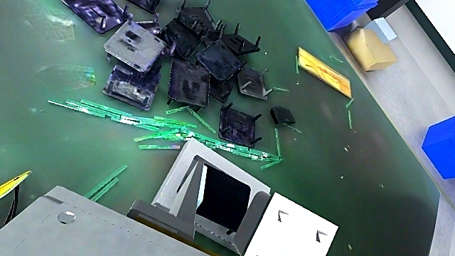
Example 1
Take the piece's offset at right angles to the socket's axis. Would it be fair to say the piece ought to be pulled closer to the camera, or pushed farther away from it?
pushed
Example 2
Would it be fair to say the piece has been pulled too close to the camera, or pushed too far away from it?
pulled
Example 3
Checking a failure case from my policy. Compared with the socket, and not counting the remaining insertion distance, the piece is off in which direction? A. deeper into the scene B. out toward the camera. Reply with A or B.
B
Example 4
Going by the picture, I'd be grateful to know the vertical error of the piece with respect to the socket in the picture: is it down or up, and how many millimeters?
Down, 14 mm
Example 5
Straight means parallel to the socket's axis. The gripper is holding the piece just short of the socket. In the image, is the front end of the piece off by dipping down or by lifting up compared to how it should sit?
down
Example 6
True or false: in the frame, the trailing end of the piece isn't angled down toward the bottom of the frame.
True
